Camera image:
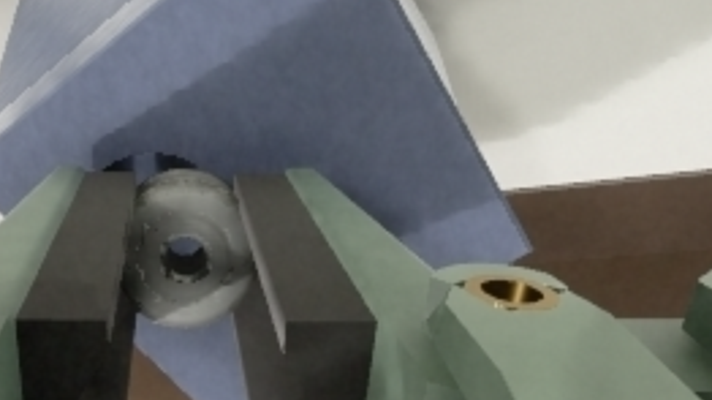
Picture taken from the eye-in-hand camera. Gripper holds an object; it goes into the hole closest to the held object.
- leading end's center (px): (184, 237)
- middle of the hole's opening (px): (153, 225)
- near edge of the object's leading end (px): (182, 167)
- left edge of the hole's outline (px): (76, 228)
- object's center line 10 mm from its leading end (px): (185, 254)
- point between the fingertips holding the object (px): (185, 244)
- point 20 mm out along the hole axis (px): (153, 292)
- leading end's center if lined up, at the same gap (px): (153, 238)
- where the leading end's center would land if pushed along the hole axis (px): (183, 223)

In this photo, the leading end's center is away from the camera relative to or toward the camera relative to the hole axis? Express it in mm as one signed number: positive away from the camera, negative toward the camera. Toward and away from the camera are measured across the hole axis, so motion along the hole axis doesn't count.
-0.1

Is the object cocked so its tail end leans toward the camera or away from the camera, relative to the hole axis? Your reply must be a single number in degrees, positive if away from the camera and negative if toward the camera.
-14

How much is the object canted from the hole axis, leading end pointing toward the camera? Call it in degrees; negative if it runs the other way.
-14
